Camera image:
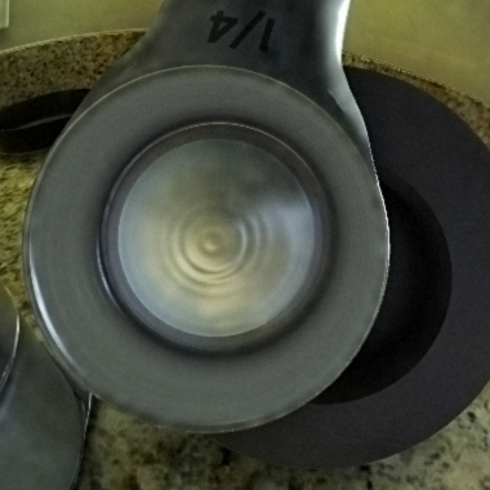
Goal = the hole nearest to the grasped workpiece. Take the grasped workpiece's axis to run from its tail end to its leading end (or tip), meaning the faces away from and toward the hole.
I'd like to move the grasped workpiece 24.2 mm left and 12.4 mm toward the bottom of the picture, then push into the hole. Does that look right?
No. That move goes the wrong way. Swing the grasped workpiece's tail end 5° left and 4° toward the top of the picture, pivoting on its leading end. Shift the grasped workpiece 24.2 mm right and 12.4 mm toward the bottom of the picture. Then slide it straight in.
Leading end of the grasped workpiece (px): (213, 240)
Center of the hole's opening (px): (326, 287)
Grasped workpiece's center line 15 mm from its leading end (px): (200, 252)
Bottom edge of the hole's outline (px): (327, 404)
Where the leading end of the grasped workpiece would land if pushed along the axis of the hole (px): (221, 237)
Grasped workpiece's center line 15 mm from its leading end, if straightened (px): (193, 247)
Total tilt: 6°
